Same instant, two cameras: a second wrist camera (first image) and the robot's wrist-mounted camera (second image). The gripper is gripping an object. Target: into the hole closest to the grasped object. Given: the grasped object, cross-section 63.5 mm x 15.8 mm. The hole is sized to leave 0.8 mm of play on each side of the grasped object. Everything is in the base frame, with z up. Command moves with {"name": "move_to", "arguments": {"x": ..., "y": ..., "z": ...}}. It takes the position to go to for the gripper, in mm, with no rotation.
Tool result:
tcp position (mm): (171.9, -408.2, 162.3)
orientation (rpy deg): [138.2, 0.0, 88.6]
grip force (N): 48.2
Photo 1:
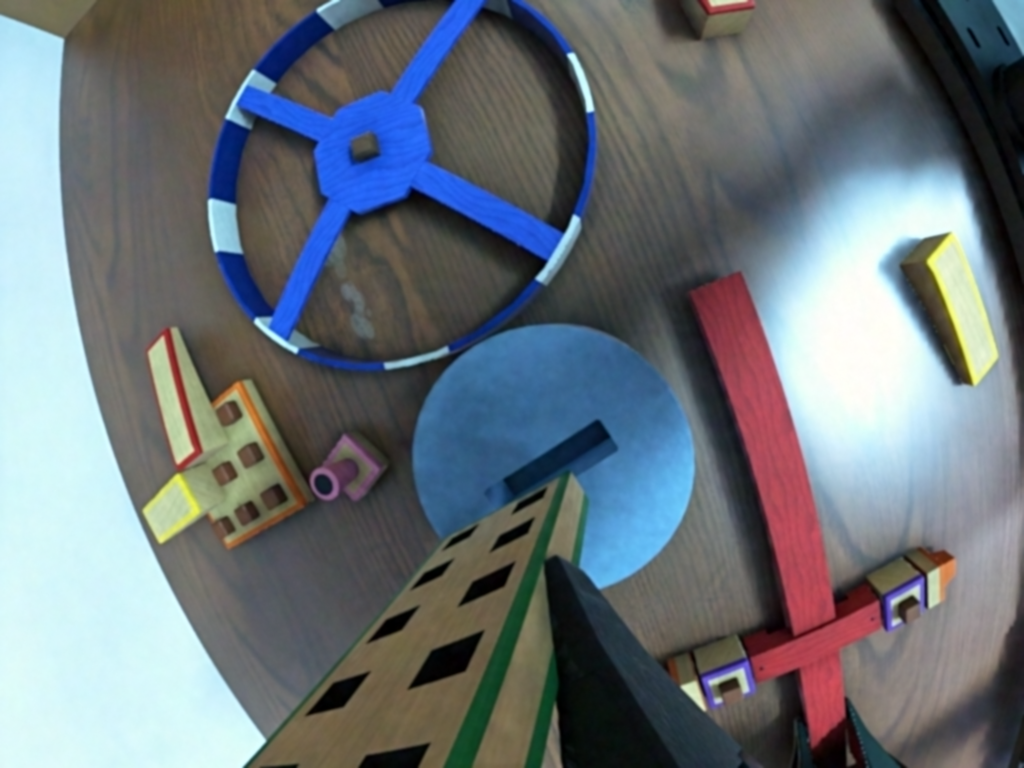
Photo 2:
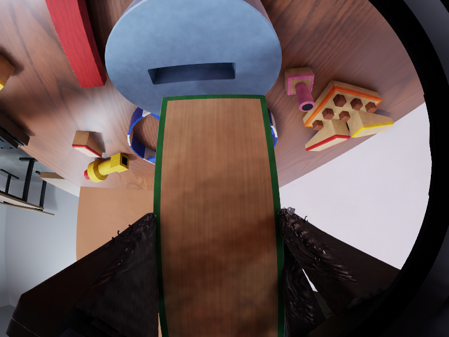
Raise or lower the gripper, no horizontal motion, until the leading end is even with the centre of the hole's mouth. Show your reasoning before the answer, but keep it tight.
Now at (171.9, -408.2, 162.3)
Move by (0.0, 0.0, -31.8)
x: 171.9 + 0.0 = 171.9
y: -408.2 + 0.0 = -408.2
z: 162.3 - 31.8 = 130.5
Answer: {"name": "move_to", "arguments": {"x": 171.9, "y": -408.2, "z": 130.5}}
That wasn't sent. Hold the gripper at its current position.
{"name": "move_to", "arguments": {"x": 171.9, "y": -408.2, "z": 162.3}}
